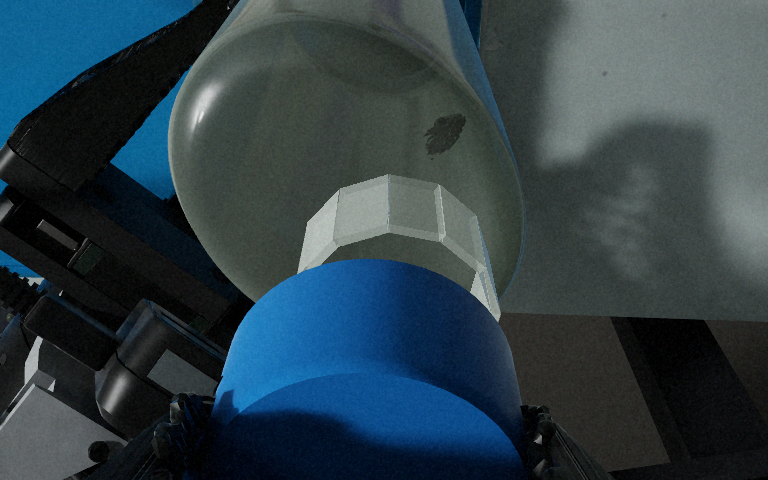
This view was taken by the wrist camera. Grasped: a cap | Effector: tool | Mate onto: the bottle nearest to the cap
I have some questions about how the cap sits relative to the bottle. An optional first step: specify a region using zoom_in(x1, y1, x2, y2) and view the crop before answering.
zoom_in(160, 30, 610, 480)
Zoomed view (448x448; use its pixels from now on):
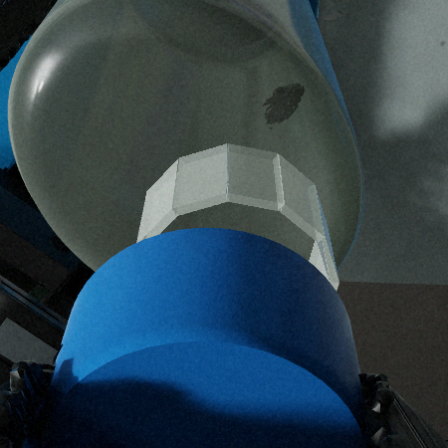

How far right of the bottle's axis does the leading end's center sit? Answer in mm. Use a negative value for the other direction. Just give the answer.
-3

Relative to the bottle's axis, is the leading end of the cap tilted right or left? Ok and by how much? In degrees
0°

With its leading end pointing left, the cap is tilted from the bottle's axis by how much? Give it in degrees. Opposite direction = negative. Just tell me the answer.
0

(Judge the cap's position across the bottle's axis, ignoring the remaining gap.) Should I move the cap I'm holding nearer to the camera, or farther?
I should move it farther.

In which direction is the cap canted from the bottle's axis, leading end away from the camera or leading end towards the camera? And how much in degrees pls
0°
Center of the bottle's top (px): [233, 287]
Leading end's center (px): [209, 353]
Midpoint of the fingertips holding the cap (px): [206, 413]
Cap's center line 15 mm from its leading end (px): [206, 432]
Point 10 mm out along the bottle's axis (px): [233, 326]
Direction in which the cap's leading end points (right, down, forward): [0.02, -0.47, 0.88]
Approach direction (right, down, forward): [0.01, -0.47, 0.88]

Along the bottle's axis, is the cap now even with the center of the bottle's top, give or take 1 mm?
No
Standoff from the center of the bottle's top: 19 mm
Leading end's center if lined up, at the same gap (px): [233, 366]
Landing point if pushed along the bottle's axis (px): [212, 275]
